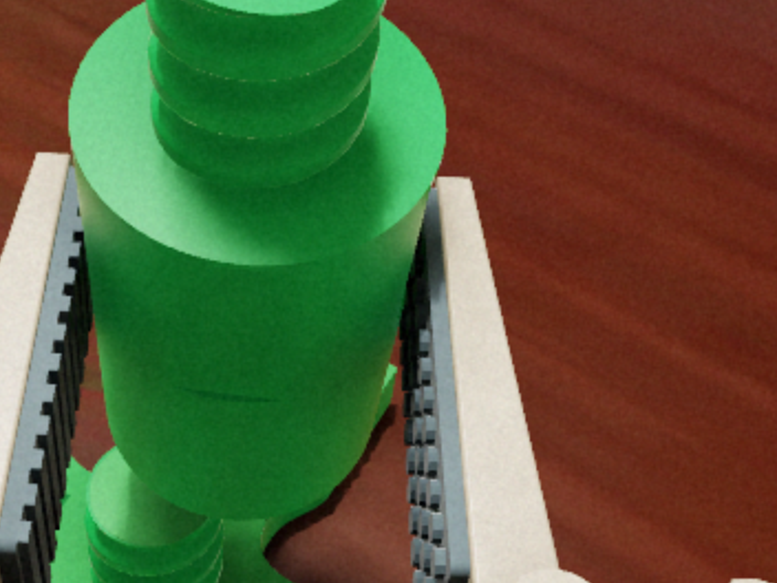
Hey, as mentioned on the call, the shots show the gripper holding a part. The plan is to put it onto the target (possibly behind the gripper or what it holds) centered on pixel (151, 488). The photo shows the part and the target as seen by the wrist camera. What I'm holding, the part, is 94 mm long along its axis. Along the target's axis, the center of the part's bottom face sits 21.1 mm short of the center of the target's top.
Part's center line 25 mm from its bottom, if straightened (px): (245, 285)
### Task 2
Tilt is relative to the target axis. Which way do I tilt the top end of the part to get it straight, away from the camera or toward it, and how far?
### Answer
Away from the camera, 9.5 degrees
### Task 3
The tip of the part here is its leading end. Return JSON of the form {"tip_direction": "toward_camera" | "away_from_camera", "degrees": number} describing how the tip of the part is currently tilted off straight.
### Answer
{"tip_direction": "away_from_camera", "degrees": 9.5}
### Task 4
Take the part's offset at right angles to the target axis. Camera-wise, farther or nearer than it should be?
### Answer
Farther
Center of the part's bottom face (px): (241, 393)
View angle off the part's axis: 28.1°
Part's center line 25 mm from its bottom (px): (246, 308)
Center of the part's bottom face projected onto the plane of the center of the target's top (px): (238, 470)
